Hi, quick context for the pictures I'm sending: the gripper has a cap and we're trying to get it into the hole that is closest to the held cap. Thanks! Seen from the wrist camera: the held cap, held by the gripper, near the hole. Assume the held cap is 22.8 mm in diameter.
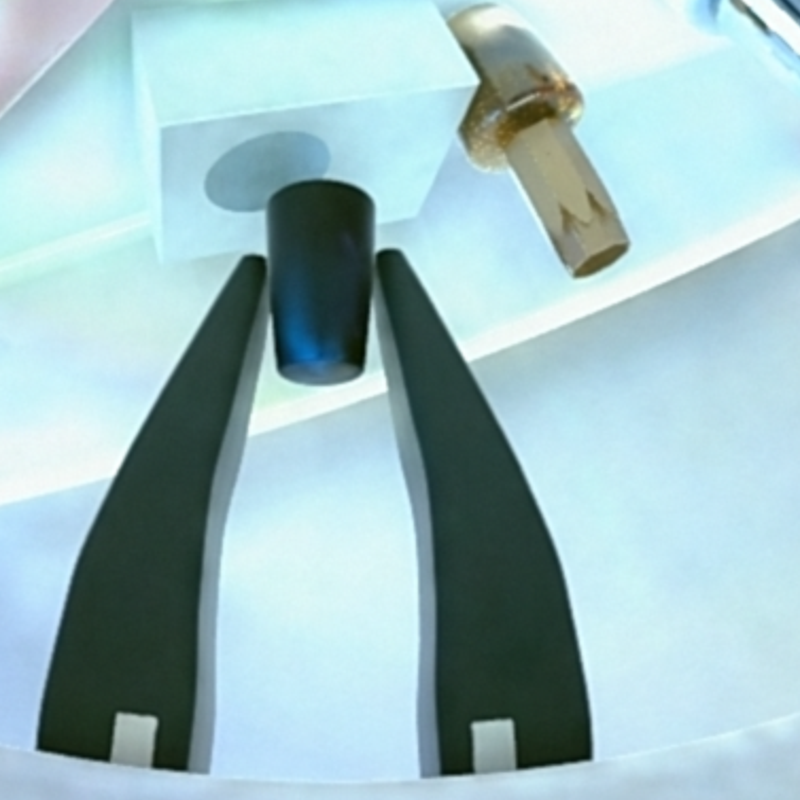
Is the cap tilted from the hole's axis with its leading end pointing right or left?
right
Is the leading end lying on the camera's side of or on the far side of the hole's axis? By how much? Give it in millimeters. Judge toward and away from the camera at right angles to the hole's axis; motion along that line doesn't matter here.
far side, 3.7 mm
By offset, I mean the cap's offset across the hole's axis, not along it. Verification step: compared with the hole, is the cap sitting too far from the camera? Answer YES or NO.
YES
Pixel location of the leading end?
(320, 208)
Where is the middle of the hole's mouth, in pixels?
(268, 174)
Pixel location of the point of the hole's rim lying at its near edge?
(253, 137)
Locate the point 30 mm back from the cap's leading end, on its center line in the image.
(320, 345)
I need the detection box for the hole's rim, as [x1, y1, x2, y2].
[204, 131, 330, 212]
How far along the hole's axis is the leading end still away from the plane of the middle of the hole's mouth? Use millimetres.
9.9 mm
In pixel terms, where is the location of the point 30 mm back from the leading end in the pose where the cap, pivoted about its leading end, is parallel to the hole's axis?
(369, 338)
